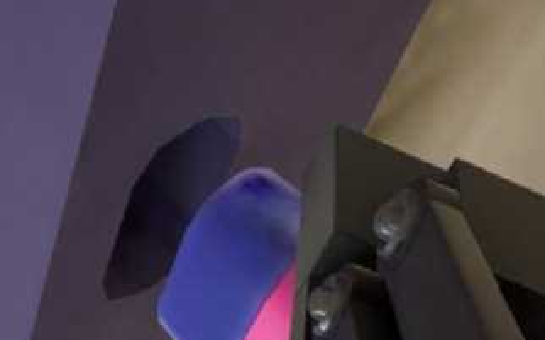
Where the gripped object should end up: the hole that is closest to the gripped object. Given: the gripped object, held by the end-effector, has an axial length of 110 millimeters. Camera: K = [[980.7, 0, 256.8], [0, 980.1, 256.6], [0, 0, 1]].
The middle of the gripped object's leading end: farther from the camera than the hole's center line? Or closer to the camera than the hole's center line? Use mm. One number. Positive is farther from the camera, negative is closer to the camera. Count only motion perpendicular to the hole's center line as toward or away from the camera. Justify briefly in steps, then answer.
Leading end at (212, 247), hole at (171, 212)
Gap along the axis ≈ 9.9 mm
Pushed straight in, it lands at (153, 189)
Its miss has a component of 29.2 px closer to the camera
Scale that way ≈ 3.74 px/mm
Offset = 29.2 / 3.74 = 7.8 mm
So: -7.8
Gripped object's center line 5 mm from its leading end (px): (243, 278)
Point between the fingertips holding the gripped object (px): (324, 300)
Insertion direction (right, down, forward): [-0.68, -0.66, 0.33]
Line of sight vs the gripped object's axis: 69 degrees
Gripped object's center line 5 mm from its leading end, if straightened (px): (243, 278)
